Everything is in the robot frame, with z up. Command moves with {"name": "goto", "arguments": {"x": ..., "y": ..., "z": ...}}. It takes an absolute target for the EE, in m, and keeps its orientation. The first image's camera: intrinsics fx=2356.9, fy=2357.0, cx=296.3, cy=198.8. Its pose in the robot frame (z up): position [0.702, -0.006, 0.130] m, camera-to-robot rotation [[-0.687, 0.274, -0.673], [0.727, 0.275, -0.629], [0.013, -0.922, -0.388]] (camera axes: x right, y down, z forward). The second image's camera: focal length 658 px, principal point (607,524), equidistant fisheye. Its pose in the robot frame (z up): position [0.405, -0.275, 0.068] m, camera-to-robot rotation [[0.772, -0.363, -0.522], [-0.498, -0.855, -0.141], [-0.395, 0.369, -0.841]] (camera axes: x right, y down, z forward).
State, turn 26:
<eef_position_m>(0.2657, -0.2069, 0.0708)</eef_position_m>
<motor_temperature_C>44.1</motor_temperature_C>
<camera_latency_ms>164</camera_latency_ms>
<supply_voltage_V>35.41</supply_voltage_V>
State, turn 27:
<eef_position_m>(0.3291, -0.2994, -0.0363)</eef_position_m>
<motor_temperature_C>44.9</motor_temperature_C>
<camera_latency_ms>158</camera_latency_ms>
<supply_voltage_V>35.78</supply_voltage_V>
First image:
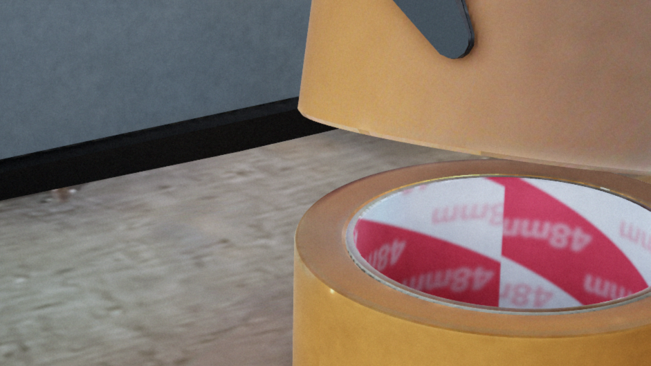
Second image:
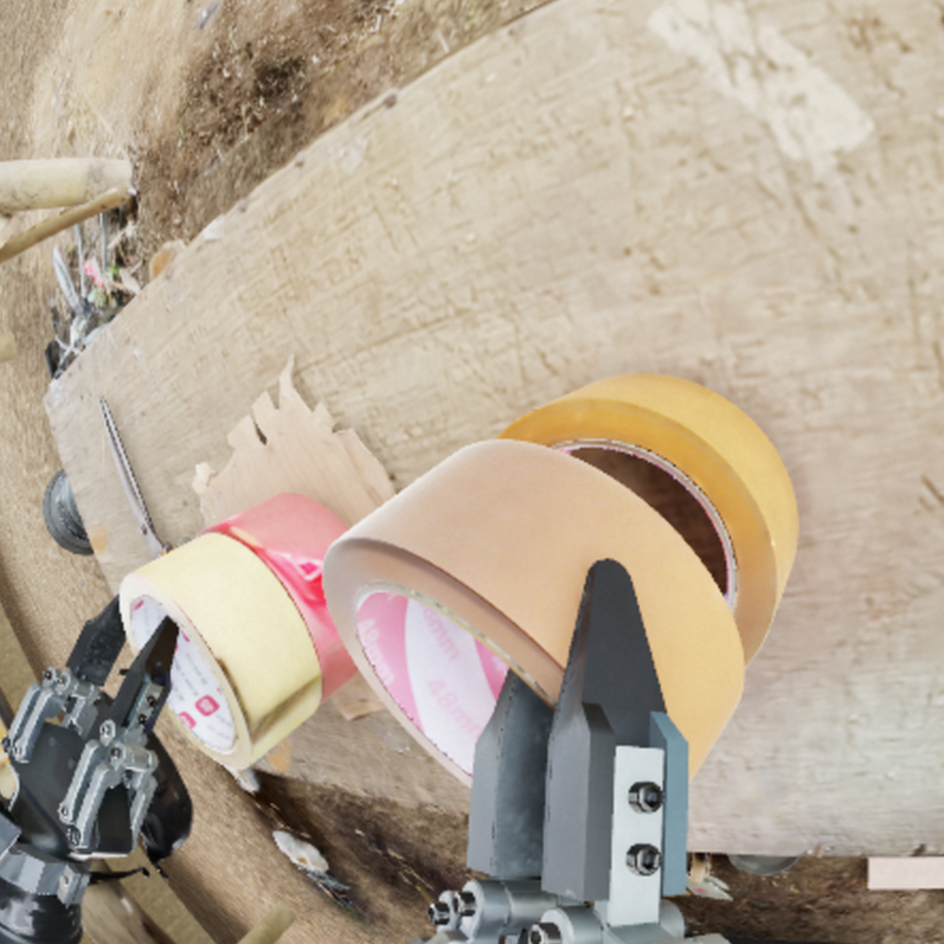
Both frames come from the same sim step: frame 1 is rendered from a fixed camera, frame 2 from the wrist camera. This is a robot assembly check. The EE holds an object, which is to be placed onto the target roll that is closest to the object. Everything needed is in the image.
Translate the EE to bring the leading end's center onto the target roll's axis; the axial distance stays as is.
{"name": "goto", "arguments": {"x": 0.3296, "y": -0.2989, "z": -0.0363}}
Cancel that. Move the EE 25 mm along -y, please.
{"name": "goto", "arguments": {"x": 0.3291, "y": -0.3244, "z": -0.0363}}
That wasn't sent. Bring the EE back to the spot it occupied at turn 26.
{"name": "goto", "arguments": {"x": 0.2657, "y": -0.2069, "z": 0.0708}}
